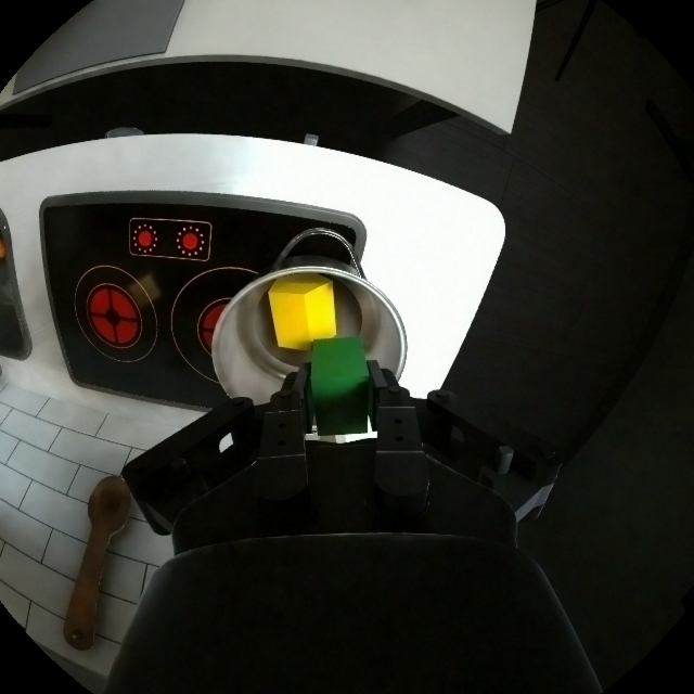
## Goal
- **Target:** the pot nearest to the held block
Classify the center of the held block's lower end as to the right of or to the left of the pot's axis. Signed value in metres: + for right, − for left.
0.0168
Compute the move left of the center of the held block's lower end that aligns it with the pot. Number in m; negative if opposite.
0.0168
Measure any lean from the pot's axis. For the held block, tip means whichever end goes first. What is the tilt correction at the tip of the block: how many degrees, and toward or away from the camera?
3° toward the camera
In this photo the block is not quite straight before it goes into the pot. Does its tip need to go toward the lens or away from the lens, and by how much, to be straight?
Toward the lens, 3°
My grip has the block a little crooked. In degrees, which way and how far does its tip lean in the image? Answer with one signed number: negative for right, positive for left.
-4°
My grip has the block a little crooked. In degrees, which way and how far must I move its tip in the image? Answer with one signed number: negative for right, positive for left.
4°
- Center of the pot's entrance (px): (310, 363)
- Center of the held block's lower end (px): (338, 366)
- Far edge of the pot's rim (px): (319, 427)
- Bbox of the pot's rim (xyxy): [216, 272, 402, 427]
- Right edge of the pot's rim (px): (403, 353)
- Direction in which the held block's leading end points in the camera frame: [-0.06, -0.50, 0.86]
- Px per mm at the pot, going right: 1.6
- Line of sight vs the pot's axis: 36°
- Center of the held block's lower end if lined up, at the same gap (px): (310, 370)
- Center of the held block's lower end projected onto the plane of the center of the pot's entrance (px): (337, 359)
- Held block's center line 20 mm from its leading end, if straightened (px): (342, 388)
